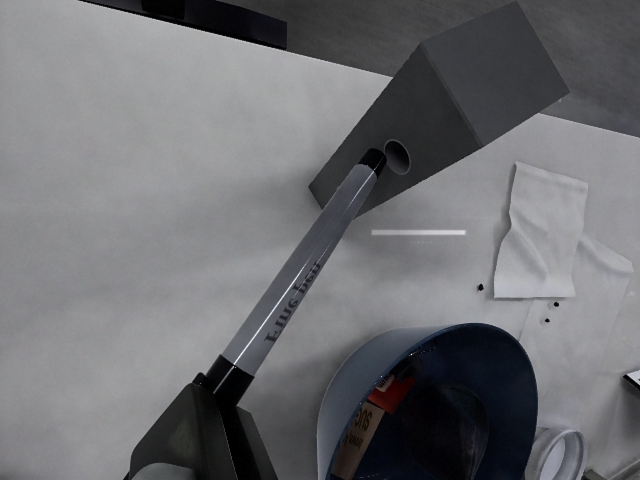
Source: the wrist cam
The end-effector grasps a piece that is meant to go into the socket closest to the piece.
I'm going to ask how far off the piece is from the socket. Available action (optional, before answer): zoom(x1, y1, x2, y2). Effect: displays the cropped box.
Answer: zoom(260, 100, 420, 260)
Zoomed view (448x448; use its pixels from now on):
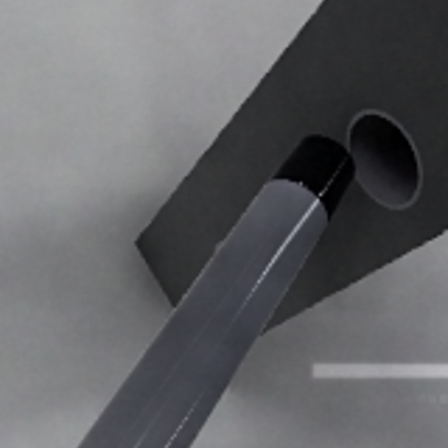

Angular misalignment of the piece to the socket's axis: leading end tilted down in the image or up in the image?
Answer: Up

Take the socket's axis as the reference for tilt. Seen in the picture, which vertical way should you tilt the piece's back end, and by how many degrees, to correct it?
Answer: Up, 22°

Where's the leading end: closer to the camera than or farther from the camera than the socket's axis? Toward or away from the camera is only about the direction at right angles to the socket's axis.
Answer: Farther

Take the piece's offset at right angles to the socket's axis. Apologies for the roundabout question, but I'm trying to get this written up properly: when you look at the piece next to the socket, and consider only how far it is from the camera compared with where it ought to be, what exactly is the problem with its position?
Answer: It's too far from the camera

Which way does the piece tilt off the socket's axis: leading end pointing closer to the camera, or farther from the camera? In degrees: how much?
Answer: Farther, 7°

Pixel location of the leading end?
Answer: (327, 157)

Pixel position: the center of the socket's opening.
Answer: (382, 160)

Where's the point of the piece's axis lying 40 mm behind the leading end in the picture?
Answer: (173, 388)

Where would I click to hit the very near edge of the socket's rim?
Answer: (411, 145)

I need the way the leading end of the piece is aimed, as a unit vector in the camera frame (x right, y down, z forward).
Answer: [0.52, -0.78, 0.35]

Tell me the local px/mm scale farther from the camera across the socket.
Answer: 4.8

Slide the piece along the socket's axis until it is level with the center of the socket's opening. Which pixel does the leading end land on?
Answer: (351, 144)

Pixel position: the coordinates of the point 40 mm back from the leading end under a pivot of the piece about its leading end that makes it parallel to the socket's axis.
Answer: (78, 295)
